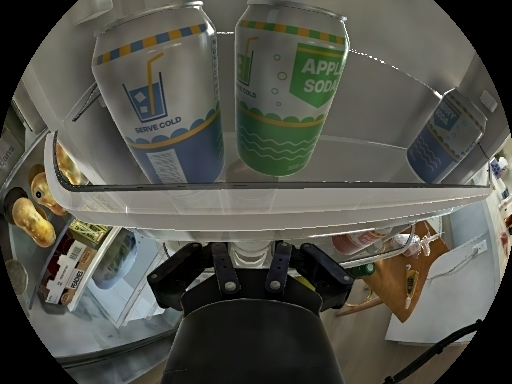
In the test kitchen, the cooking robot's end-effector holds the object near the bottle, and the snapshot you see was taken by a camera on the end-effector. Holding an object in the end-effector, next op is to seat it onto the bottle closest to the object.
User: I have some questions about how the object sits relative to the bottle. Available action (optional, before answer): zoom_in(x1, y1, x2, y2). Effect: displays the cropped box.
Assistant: zoom_in(210, 200, 310, 300)
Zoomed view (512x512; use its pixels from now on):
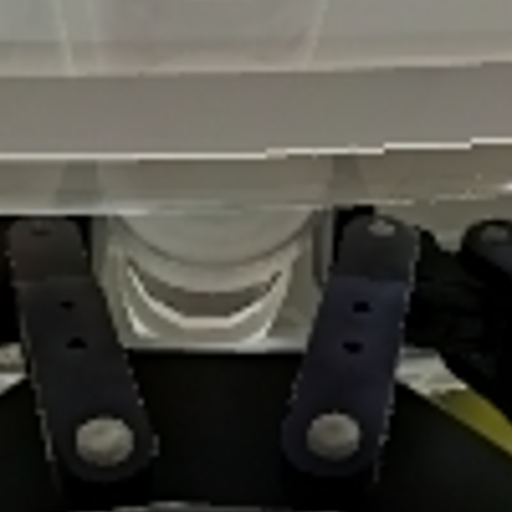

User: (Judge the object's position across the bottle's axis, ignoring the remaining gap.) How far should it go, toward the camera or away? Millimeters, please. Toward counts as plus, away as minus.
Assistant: +2.6 mm

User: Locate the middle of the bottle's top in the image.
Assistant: [207, 239]

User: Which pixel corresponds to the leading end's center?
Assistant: [212, 187]

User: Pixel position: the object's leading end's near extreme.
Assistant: [199, 292]

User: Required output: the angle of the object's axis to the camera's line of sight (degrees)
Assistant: 20

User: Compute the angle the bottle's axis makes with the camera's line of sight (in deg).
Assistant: 16

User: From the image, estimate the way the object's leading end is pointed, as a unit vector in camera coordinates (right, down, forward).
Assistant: [-0.04, 0.55, 0.83]

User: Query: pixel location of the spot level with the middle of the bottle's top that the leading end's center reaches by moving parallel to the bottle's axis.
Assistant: [207, 228]
